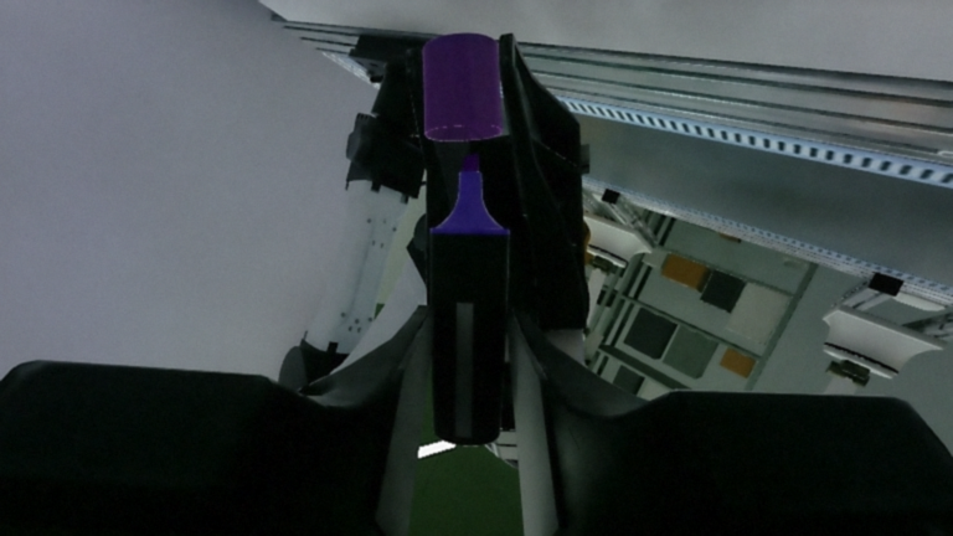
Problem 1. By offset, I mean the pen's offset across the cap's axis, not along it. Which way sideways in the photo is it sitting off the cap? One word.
right
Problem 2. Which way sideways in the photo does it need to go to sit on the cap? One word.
left
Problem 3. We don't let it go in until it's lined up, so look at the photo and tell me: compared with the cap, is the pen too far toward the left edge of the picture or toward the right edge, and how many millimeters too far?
Toward the right edge, 2.3 mm
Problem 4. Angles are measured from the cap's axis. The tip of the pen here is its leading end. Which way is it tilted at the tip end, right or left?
right
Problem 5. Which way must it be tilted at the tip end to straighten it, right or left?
left
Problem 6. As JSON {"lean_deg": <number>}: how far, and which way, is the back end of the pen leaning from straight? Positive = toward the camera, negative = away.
{"lean_deg": -4.9}
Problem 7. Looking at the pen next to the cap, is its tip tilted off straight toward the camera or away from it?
Its tip is tilted off toward the camera.
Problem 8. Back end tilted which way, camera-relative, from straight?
Away from the camera.
